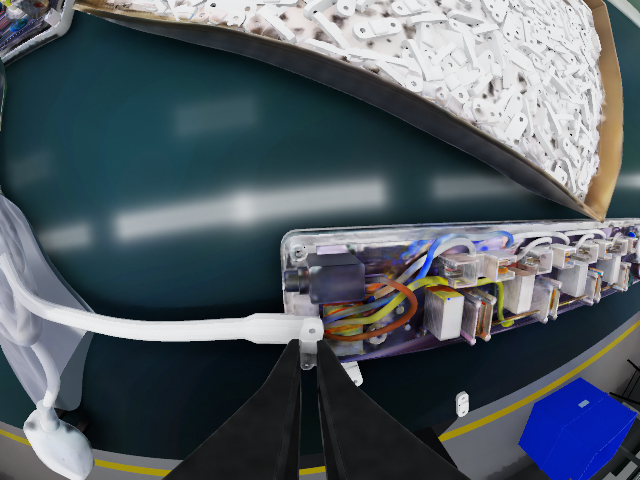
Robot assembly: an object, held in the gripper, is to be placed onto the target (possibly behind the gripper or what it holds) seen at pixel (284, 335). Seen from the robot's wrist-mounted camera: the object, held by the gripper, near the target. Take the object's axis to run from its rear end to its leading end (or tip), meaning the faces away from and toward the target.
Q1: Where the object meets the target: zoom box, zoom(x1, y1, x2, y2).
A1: zoom(250, 240, 470, 460)
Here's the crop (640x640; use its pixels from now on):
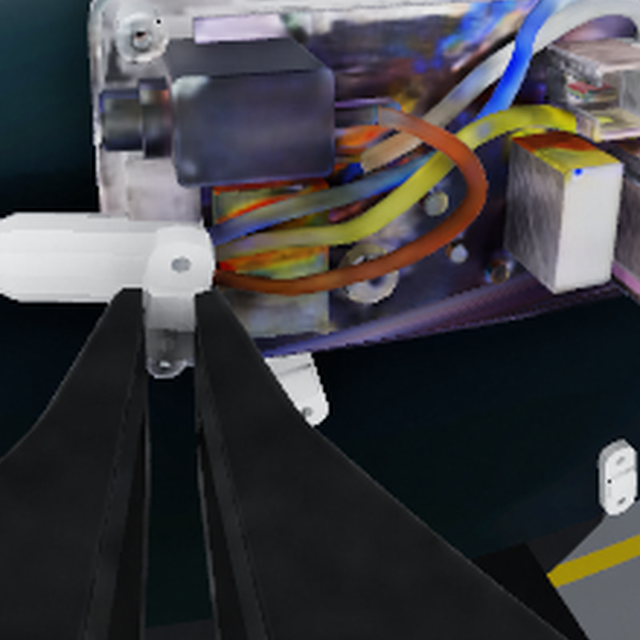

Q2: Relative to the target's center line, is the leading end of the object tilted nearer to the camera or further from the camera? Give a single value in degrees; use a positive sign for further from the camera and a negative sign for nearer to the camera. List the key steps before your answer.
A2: If it were straight, the object would be seen about 28° from end-on
It's seen about 44° from end-on
Its rear end leans 44 - 28 = 16° further from the camera, so its leading end points nearer to the camera
So: -16
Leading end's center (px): (173, 289)
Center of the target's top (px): (101, 276)
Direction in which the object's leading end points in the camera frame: [-0.04, -0.42, 0.91]
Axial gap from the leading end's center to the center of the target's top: 5.2 mm
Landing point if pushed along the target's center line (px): (169, 271)
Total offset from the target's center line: 8.9 mm
